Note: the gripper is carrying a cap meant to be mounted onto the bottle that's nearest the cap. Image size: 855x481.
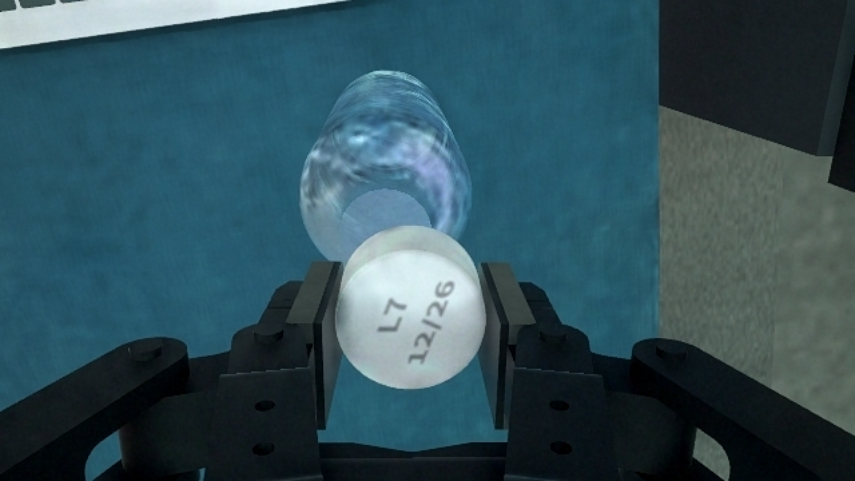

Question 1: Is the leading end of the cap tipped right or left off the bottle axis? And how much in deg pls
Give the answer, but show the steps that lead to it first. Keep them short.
Leading end at (410, 291)
10 mm back along its center line: (411, 308)
If it were straight, that would be at (412, 309)
The difference has a component of 1.2 px left
At about 4.59 px/mm, that's 1.2 / 4.59 = 0.3 mm
Its rear end leans asin(0.3 / 10) = 2° that way, so its leading end points right
So: 2° right

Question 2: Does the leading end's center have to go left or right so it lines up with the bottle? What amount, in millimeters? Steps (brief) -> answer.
Leading end at (410, 291), bottle at (385, 234)
Gap along the axis ≈ 35.5 mm
Pushed straight on, it lands at (405, 242)
Its miss has a component of 19.8 px right
Scale that way ≈ 3.56 px/mm
Offset = 19.8 / 3.56 = 5.6 mm
So: 5.6 mm left

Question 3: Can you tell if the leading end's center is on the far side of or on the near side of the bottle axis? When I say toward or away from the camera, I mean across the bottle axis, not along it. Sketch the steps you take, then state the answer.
Leading end at (410, 291), bottle at (385, 234)
Gap along the axis ≈ 35.5 mm
Pushed straight on, it lands at (405, 242)
Its miss has a component of 9.1 px to the far side
Scale that way ≈ 3.37 px/mm
Offset = 9.1 / 3.37 = 2.7 mm
So: Far side

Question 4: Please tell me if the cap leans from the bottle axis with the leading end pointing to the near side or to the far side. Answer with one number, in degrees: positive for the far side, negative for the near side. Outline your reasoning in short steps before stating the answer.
Leading end at (410, 291)
10 mm back along its center line: (411, 308)
If it were straight, that would be at (412, 309)
The difference has a component of 1.0 px to the near side
At about 4.2 px/mm, that's 1.0 / 4.2 = 0.2 mm
Its rear end leans asin(0.2 / 10) = 1° that way, so its leading end points to the far side
So: 1
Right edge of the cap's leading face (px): (479, 288)
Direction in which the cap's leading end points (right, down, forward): [-0.04, -0.30, 0.95]
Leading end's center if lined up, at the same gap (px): (385, 282)
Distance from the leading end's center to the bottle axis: 6.2 mm
